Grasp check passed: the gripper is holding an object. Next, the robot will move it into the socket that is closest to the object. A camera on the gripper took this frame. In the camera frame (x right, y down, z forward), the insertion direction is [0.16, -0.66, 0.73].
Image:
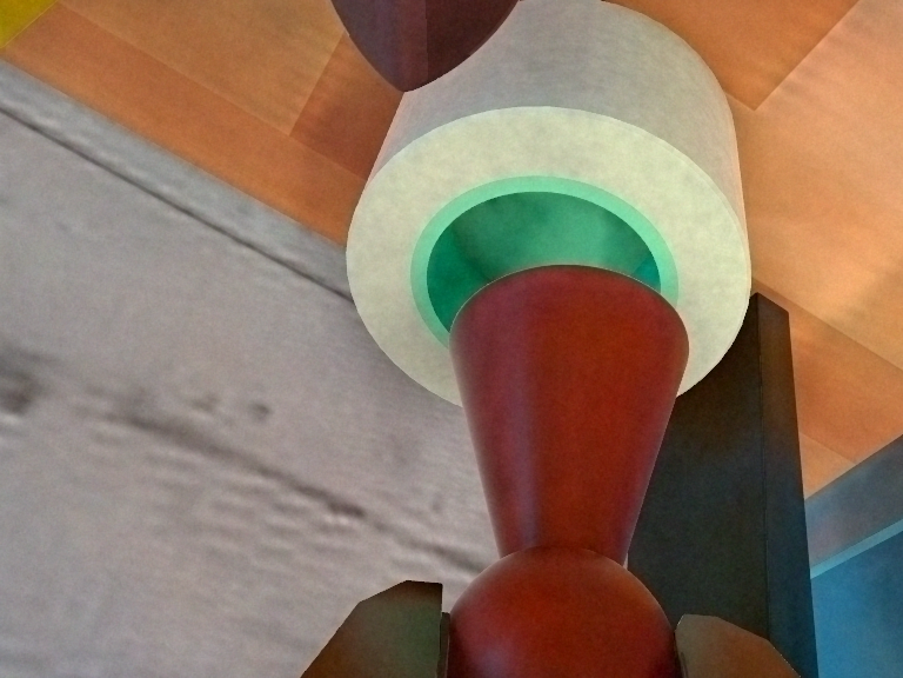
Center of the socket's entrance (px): (541, 291)
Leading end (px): (566, 347)
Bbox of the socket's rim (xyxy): [426, 192, 660, 375]
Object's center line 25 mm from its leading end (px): (563, 475)
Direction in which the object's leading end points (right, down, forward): [0.10, -0.74, 0.67]
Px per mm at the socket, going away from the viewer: 4.4
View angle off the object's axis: 48°
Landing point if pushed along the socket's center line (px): (572, 292)
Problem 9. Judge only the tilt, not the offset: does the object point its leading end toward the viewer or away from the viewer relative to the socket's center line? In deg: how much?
6° toward
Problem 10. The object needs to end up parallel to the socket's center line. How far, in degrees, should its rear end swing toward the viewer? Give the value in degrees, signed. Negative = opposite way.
6
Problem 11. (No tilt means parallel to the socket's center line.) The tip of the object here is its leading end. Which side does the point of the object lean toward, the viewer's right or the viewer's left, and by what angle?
The viewer's left, 3°
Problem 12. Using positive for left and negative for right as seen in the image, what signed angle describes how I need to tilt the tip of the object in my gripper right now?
-3°
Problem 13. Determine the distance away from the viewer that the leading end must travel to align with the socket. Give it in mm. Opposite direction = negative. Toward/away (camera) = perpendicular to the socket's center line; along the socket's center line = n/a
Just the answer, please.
0.5
